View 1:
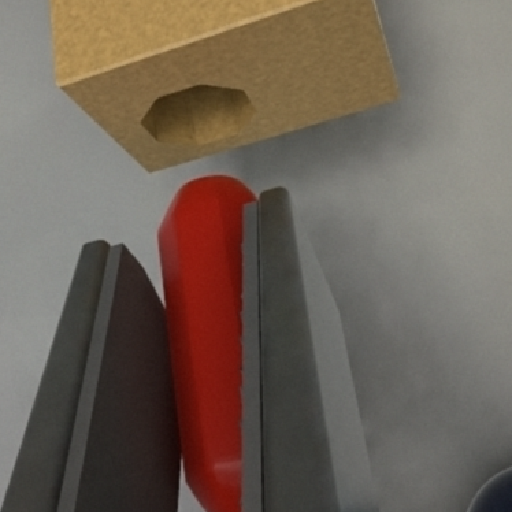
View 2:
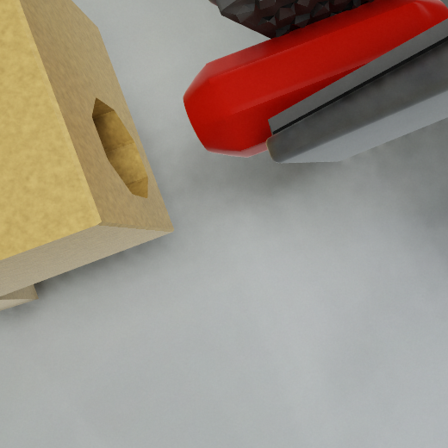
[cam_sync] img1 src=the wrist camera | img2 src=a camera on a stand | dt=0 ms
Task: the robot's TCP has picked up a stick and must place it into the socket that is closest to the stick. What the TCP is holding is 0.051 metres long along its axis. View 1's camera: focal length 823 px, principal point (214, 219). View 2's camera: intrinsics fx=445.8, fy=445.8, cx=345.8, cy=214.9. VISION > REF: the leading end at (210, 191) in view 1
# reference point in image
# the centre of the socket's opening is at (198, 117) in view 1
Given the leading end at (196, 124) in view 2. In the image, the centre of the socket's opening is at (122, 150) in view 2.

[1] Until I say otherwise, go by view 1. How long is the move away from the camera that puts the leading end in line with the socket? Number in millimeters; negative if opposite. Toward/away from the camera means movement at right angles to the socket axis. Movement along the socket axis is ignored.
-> 0.1
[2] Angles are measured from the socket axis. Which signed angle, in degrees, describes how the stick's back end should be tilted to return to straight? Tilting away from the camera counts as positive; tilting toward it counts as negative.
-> +3°
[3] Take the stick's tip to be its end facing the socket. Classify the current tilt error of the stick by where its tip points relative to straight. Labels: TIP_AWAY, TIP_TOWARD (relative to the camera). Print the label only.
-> TIP_AWAY
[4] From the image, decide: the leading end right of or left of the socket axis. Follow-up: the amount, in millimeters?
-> 0.0 mm
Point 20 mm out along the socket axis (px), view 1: (215, 225)
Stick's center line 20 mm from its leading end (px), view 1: (227, 308)
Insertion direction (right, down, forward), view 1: [-0.14, -0.91, 0.40]
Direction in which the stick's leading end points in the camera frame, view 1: [-0.13, -0.88, 0.45]
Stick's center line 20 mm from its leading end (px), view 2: (296, 86)
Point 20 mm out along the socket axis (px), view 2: (227, 113)
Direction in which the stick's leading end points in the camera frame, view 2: [-0.93, 0.37, -0.05]
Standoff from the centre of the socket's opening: 14.0 mm
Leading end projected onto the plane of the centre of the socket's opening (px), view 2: (122, 150)
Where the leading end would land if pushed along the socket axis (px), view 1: (198, 116)
